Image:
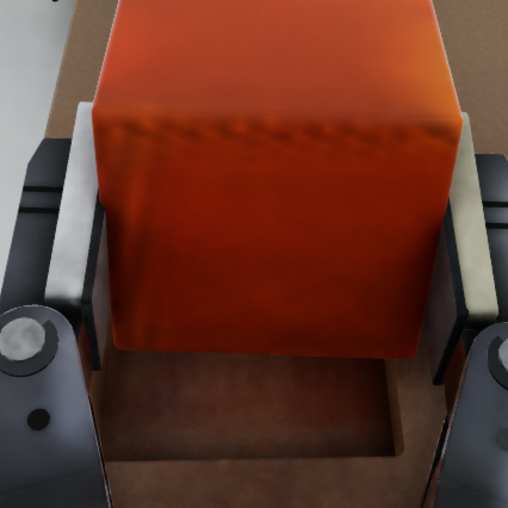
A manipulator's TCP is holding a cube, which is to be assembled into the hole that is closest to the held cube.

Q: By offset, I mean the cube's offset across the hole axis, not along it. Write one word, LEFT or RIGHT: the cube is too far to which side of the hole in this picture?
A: RIGHT

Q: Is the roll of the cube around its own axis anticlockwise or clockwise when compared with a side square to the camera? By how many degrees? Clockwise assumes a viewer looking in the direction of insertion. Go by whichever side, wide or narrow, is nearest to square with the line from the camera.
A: anticlockwise, 1.6°

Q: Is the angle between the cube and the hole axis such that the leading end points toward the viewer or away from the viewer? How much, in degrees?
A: toward, 5.0°

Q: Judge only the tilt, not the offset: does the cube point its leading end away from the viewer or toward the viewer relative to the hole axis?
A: toward

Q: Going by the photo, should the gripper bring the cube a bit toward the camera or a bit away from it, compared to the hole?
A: A bit toward the camera, 10.6 mm.

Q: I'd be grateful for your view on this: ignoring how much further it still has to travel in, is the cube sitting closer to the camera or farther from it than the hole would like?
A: farther

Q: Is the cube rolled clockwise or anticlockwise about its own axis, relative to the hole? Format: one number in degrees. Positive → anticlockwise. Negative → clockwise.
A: -0.9

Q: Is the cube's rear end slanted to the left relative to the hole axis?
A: no

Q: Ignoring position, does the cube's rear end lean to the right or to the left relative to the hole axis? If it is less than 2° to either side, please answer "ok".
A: right
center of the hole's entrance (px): [240, 321]
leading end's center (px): [265, 249]
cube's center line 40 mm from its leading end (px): [273, 67]
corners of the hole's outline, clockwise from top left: [111, 216], [373, 207], [405, 456], [76, 462]
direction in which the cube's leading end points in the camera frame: [-0.01, 0.78, 0.62]
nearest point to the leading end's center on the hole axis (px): [238, 298]
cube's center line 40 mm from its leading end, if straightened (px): [254, 81]
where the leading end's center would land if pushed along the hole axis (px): [266, 272]
